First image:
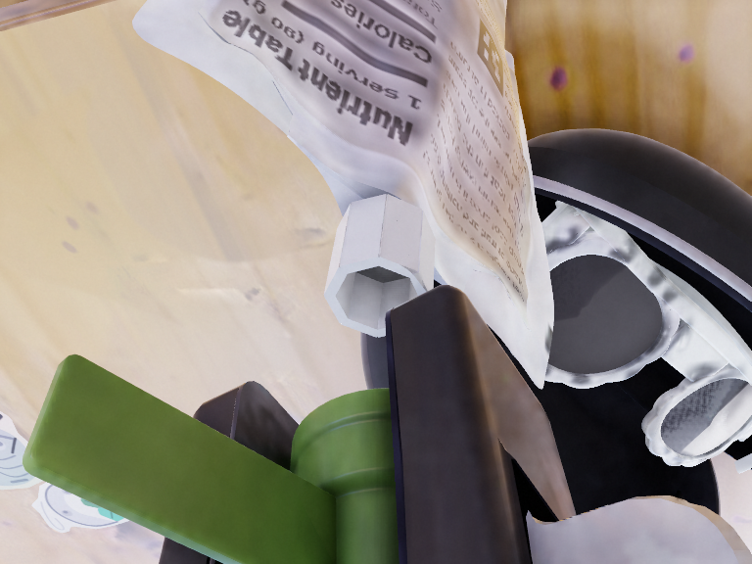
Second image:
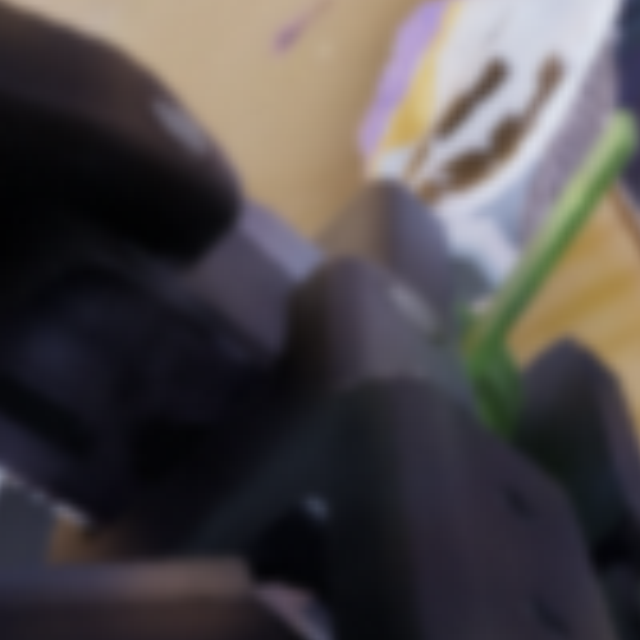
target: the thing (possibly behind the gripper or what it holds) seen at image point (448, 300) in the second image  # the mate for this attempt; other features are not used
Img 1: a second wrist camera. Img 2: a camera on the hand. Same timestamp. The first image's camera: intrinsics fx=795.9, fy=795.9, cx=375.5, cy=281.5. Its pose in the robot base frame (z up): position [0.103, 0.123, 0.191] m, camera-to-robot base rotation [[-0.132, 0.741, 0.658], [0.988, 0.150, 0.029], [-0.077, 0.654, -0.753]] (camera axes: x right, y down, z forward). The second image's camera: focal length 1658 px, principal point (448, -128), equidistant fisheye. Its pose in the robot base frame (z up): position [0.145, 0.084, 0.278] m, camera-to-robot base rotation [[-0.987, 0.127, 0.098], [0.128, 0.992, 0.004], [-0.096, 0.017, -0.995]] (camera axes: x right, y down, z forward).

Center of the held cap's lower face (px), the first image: (385, 444)
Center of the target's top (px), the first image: (378, 299)
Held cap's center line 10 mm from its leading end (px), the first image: (386, 537)
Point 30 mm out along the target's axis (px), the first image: (352, 529)
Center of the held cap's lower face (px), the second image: (417, 388)
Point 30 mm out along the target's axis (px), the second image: (411, 401)
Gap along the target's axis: 20 mm
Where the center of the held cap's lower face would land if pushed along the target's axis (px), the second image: (440, 324)
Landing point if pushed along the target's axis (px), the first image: (396, 308)

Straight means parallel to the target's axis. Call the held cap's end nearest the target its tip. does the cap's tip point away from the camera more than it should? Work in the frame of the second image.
no

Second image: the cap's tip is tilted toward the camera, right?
yes

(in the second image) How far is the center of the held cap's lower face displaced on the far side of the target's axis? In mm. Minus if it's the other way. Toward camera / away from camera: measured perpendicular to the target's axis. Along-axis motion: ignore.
3

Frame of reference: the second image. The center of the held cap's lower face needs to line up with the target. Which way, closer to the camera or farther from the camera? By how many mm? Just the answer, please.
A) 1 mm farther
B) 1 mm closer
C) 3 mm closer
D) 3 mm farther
C

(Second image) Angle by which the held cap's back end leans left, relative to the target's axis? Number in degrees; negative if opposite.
-2

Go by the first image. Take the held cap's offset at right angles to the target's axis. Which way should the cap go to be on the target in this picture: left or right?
left

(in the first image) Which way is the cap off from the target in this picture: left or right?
right

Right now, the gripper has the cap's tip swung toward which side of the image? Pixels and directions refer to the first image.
Left

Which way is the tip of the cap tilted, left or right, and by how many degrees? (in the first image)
Left, 4 degrees
